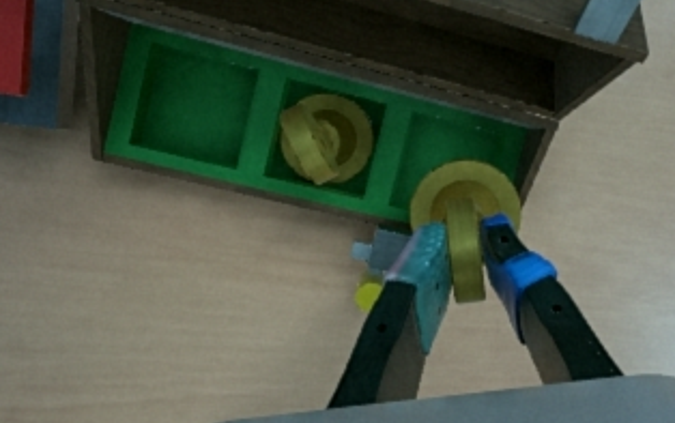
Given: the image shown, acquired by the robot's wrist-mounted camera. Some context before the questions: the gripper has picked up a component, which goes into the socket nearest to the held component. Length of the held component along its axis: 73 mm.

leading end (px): (465, 212)
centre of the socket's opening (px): (447, 170)
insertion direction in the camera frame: [-0.14, -0.11, 0.98]
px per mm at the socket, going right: 2.3
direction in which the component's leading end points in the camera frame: [-0.02, -0.12, 0.99]

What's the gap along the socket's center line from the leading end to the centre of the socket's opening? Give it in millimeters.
Can't tell exactly when looking along the axis: probably 22 to 49 mm. A side view would help.
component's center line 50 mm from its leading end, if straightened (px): (487, 240)

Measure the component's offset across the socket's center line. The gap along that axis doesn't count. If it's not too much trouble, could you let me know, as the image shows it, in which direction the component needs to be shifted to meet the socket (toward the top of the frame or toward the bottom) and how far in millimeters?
Toward the top of the frame, 11.8 mm

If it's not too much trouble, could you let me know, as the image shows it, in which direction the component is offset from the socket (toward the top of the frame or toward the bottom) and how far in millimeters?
Toward the bottom of the frame, 11.8 mm

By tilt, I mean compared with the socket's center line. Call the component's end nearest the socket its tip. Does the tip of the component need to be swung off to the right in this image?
No.

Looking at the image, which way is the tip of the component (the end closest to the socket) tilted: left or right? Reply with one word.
right
